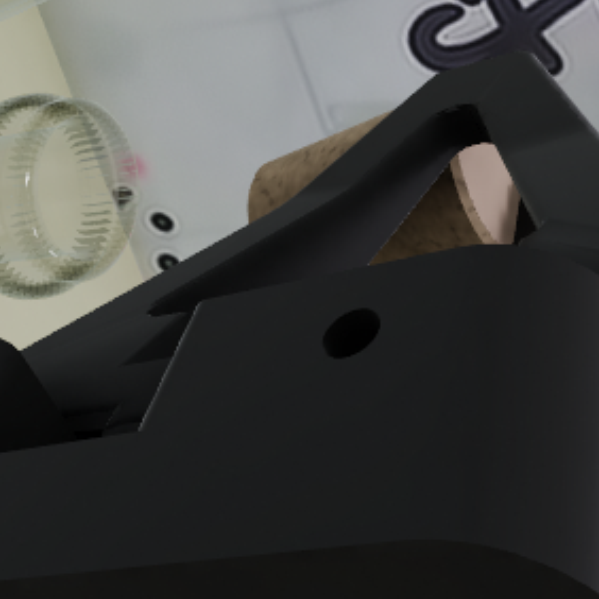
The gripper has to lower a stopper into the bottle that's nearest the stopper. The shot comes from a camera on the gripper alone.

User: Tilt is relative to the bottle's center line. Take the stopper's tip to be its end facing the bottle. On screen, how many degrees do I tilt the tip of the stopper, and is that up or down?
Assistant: 7°, up
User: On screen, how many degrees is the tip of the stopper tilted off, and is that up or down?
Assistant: 7°, down
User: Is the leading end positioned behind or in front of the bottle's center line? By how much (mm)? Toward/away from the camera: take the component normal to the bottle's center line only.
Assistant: 0 mm
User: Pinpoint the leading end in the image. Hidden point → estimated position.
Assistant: (278, 222)
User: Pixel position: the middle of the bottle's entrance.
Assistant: (88, 185)
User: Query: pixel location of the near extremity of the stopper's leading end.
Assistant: (245, 228)
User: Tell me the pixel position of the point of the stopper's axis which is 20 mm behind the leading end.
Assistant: (401, 189)
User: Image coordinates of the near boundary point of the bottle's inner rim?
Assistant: (39, 190)
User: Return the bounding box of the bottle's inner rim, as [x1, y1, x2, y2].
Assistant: [39, 114, 132, 259]
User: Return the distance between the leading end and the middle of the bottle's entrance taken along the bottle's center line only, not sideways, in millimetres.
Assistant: 34
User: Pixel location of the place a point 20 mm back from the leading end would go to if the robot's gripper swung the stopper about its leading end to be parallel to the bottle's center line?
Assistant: (405, 207)
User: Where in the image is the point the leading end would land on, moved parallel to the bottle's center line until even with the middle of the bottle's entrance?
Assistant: (92, 244)
